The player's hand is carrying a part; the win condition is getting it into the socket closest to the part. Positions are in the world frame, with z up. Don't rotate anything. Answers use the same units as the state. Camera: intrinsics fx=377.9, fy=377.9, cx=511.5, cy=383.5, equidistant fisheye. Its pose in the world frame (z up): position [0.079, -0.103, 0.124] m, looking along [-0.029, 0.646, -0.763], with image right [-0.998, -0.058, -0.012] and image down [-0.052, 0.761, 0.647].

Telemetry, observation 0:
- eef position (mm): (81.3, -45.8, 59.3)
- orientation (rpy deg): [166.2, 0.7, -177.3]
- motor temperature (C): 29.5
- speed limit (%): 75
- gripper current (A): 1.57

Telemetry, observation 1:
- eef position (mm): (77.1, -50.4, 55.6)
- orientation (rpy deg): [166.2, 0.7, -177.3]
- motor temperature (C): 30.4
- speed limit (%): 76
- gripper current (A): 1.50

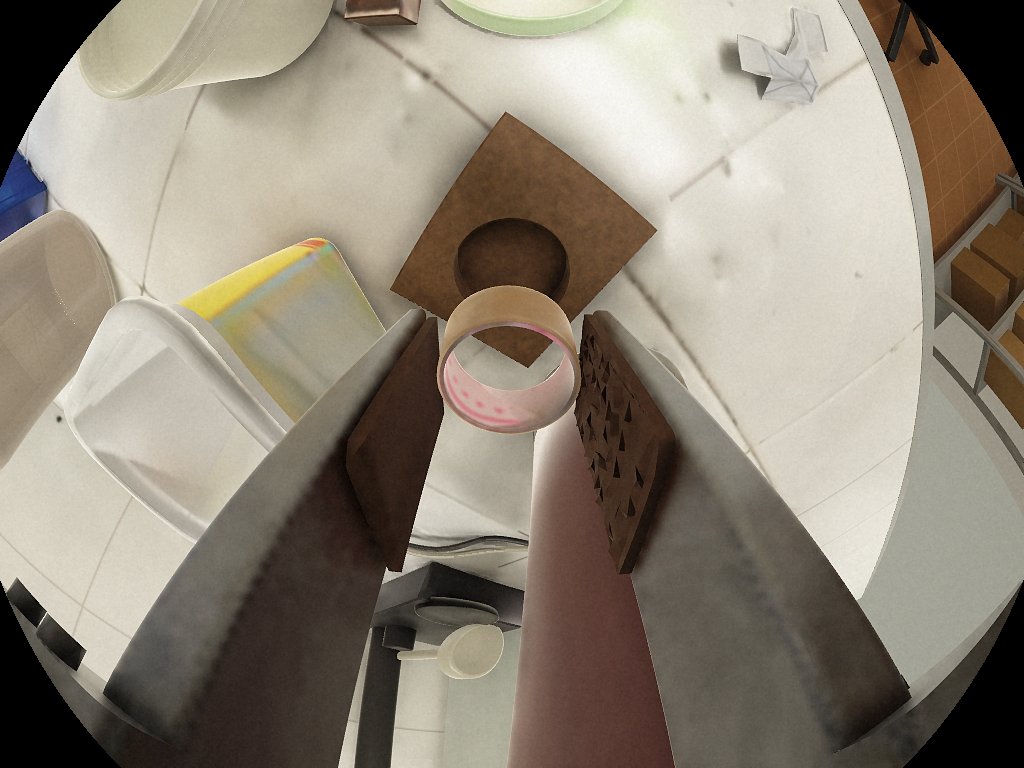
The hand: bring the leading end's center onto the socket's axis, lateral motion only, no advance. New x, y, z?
(77.1, -54.7, 55.6)
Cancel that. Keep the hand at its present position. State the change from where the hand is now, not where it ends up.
(0.0, 0.0, 0.0)
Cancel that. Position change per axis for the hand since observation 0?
(-4.2, -4.6, -3.7)
